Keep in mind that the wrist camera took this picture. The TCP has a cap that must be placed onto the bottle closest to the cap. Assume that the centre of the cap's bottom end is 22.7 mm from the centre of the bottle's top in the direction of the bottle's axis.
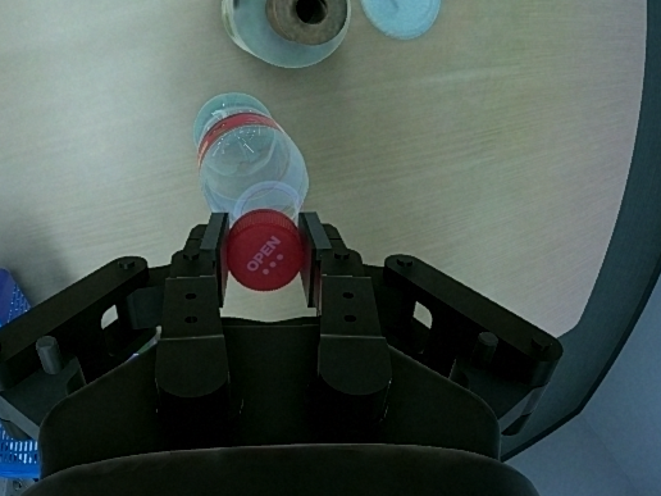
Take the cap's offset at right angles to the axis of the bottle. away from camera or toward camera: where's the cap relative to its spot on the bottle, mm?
toward camera, 2.3 mm
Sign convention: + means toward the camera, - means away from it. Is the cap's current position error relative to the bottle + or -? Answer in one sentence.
The error is +.
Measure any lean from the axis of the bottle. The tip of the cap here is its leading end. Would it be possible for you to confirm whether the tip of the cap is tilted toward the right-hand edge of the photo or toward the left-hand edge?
It is tilted toward the right-hand edge.
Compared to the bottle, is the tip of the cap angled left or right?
Right.
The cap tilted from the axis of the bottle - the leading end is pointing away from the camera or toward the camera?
away
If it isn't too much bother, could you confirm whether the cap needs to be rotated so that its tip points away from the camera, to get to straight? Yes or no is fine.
No
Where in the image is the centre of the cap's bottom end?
(264, 243)
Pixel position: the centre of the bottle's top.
(269, 214)
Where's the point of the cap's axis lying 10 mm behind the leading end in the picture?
(264, 254)
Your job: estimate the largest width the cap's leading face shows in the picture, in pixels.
73
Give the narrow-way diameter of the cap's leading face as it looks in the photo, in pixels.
66
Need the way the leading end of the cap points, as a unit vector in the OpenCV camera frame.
[0.02, -0.29, 0.96]
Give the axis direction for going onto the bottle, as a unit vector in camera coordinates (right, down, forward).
[-0.15, -0.43, 0.89]
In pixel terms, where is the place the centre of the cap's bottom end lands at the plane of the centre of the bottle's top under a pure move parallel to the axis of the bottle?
(254, 215)
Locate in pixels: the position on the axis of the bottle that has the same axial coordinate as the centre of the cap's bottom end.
(280, 241)
